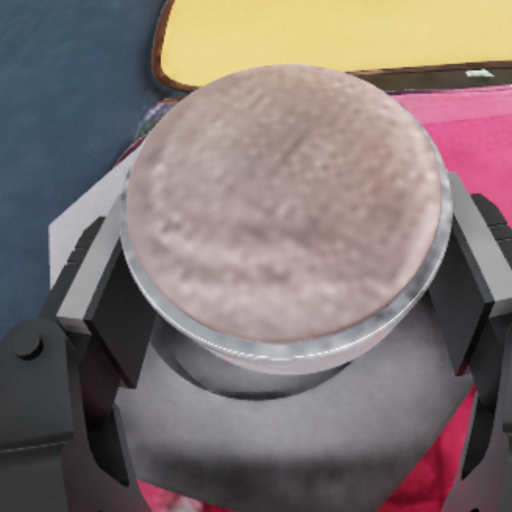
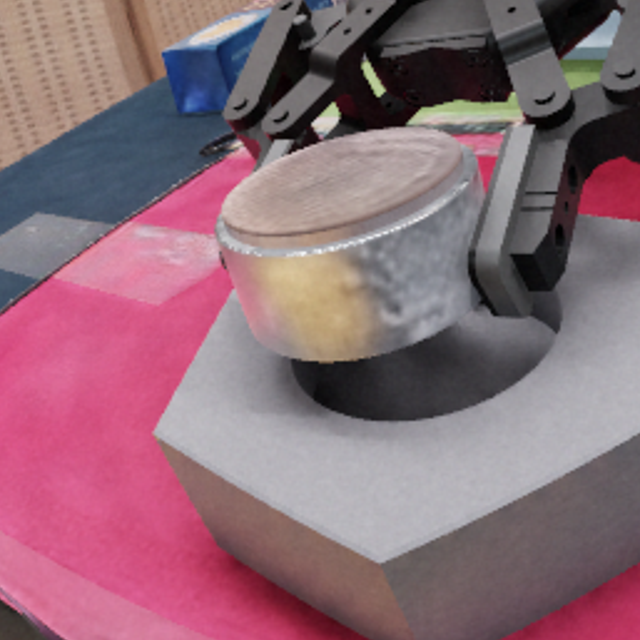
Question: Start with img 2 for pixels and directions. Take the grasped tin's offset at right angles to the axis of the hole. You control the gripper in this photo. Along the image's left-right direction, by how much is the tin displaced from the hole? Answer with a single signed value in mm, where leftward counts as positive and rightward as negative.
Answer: +8.6 mm
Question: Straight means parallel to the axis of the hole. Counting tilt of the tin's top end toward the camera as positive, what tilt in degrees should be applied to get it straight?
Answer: 4°
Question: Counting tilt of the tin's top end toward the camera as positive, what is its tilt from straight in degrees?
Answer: -4°
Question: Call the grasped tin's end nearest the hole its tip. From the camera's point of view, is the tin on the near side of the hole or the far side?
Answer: The far side.
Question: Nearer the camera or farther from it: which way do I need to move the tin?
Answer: Nearer the camera.
